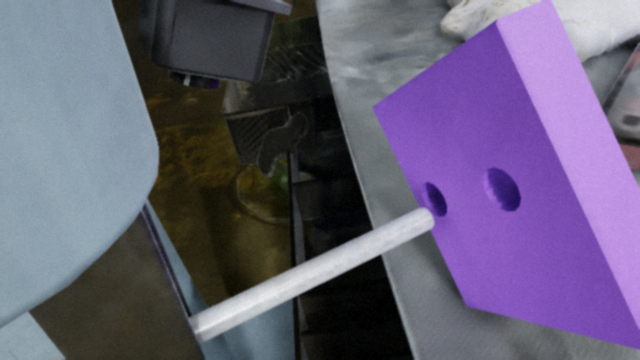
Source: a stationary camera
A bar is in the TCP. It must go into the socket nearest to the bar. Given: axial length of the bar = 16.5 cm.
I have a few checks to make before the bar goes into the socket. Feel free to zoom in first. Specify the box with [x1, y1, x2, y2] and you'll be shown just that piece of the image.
[330, 170, 480, 320]
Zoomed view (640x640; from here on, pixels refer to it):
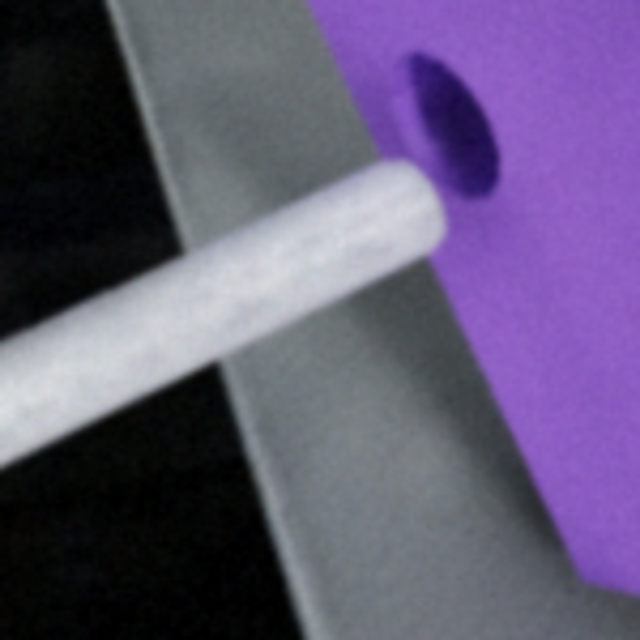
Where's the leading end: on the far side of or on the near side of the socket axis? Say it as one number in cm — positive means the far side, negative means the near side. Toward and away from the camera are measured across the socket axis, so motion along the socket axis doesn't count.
-0.02
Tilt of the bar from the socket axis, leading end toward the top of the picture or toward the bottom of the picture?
Down
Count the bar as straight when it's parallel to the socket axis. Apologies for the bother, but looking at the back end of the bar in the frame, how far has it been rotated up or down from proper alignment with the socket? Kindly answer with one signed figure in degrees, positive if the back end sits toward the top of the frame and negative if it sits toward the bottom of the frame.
+3.6°
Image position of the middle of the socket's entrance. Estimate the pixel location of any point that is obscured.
(443, 126)
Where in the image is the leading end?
(420, 199)
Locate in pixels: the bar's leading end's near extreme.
(442, 188)
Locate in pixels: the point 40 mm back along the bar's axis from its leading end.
(33, 382)
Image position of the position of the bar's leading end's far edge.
(400, 210)
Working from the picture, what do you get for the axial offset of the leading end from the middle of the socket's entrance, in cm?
0.60 cm
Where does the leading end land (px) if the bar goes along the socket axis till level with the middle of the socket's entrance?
(471, 171)
